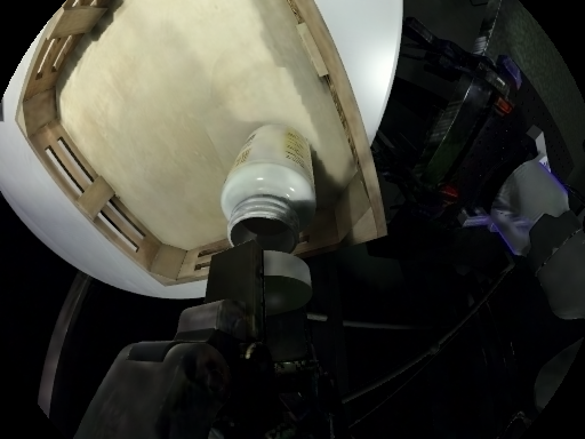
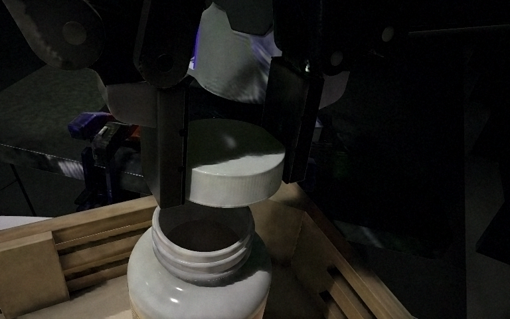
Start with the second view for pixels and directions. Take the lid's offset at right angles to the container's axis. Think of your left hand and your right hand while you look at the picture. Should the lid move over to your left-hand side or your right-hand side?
It should move over to the left-hand side.
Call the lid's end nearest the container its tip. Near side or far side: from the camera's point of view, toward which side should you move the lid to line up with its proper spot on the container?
Near side
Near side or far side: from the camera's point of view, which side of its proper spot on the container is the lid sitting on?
Far side
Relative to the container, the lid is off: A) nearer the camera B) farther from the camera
B
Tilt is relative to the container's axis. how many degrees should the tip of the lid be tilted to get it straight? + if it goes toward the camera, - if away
-7°
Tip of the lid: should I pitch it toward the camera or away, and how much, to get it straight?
Away, 7°
